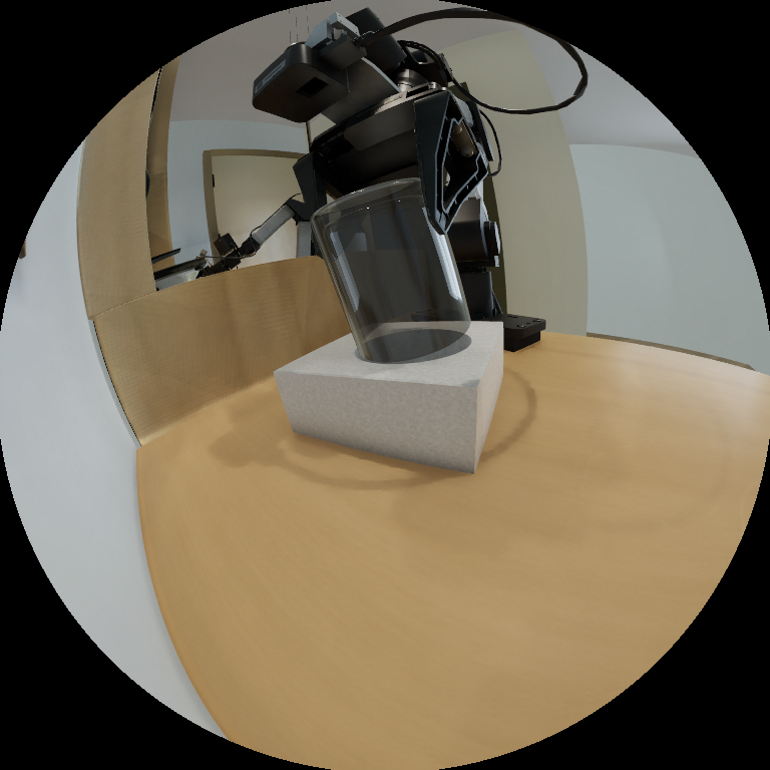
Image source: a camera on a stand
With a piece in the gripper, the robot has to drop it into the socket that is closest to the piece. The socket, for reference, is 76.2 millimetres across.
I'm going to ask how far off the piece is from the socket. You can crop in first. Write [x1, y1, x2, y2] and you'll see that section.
[260, 140, 530, 410]
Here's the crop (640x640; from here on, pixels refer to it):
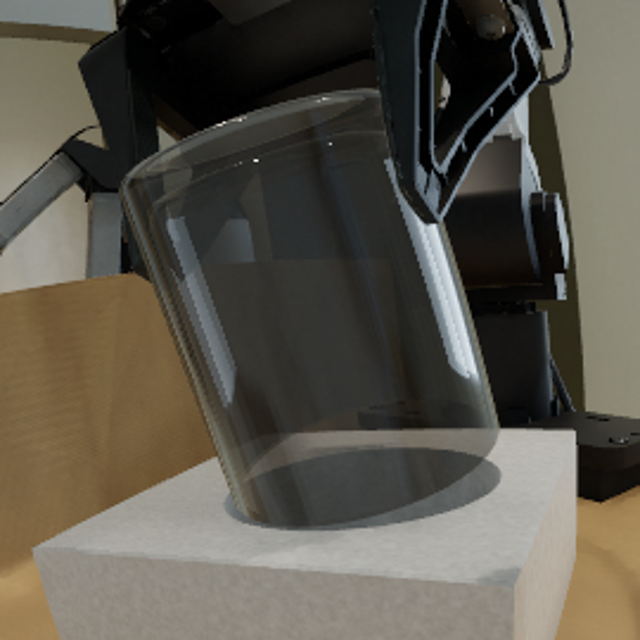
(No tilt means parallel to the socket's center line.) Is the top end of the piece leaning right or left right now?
Left
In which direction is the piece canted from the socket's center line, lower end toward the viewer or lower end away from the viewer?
Away
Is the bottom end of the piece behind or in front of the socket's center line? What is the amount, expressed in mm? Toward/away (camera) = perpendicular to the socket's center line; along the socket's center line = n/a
Hard to tell from this view: probably between 8.0 mm in front and 3.0 mm behind. I'd look again from closer, or from another side.
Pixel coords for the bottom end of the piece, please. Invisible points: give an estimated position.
(362, 451)
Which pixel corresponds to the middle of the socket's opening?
(361, 481)
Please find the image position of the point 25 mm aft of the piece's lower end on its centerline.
(335, 362)
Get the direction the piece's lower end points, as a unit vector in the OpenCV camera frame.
[0.32, 0.79, 0.53]
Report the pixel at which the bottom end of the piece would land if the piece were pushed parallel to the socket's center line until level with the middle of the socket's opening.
(366, 485)
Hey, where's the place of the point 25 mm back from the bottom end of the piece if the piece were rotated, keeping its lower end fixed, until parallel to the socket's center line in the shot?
(350, 356)
